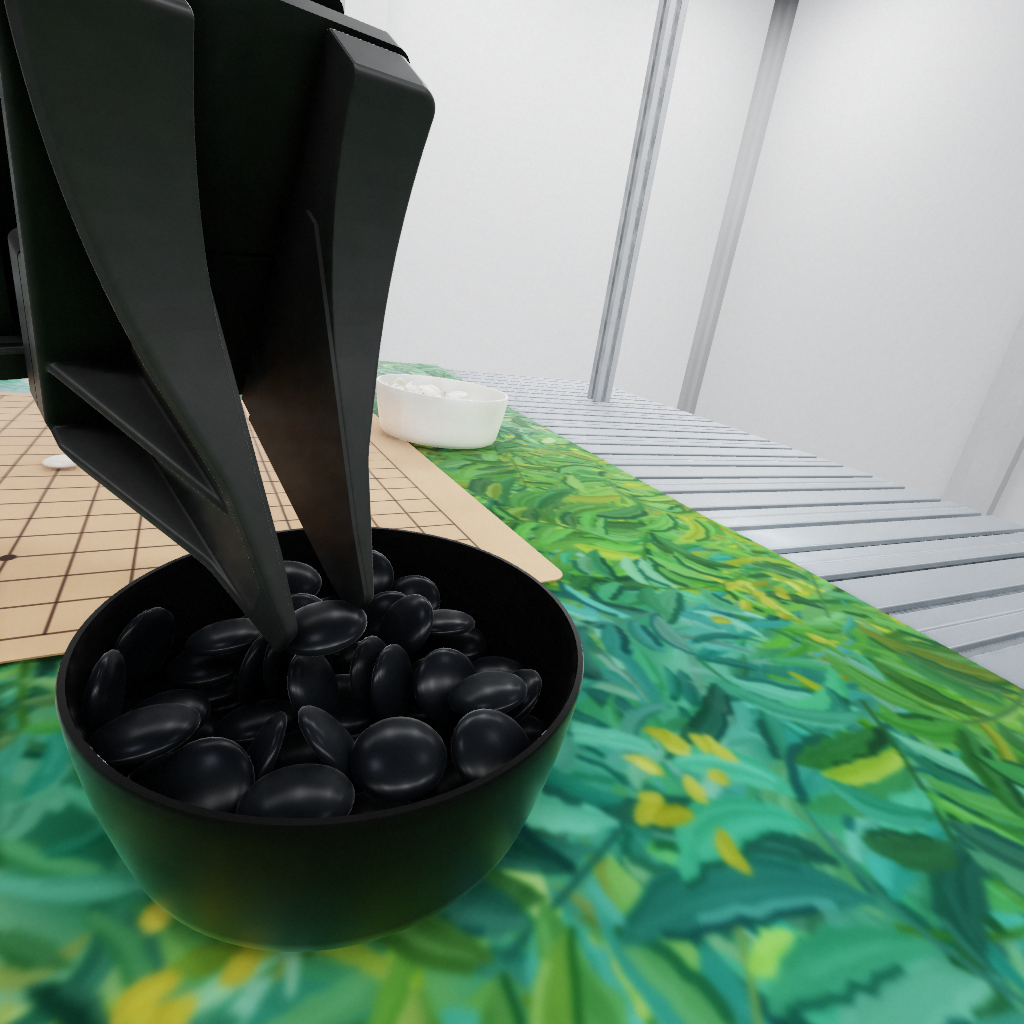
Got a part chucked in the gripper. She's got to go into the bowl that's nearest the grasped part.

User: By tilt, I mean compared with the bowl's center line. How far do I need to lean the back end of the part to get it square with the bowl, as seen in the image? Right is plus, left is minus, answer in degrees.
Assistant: 9°
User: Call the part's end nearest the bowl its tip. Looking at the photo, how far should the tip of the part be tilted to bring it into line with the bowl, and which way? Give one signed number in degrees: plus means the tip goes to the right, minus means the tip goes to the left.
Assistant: -9°
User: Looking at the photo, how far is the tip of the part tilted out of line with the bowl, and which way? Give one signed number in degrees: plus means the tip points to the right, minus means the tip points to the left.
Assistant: 9°
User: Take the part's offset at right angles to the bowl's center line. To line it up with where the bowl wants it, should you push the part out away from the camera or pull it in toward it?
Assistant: Push out
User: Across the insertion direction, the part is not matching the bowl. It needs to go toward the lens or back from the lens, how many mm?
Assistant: Back from the lens, 10 mm.
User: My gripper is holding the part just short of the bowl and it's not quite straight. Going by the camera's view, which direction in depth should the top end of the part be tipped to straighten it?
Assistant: Away from the camera
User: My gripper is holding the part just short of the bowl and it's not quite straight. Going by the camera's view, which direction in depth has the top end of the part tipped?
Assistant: Toward the camera
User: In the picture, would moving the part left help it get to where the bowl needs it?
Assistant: No
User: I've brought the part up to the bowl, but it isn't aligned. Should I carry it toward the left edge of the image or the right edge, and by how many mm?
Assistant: The right edge, 8 mm
